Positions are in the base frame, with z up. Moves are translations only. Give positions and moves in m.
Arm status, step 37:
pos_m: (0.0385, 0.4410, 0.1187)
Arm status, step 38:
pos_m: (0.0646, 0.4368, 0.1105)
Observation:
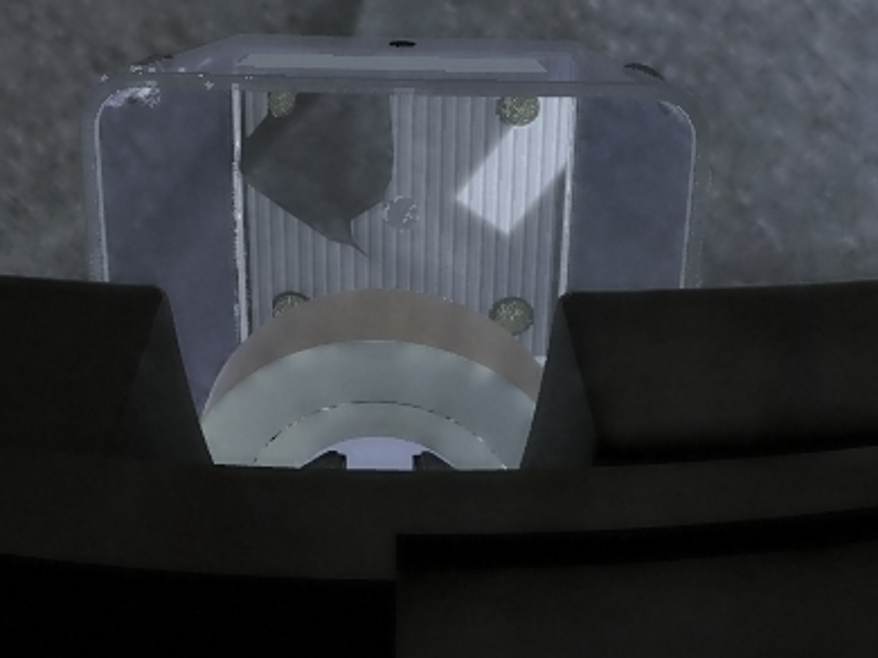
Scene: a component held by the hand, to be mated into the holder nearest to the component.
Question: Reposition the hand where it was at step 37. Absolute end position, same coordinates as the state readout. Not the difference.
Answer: (0.0385, 0.4410, 0.1187)
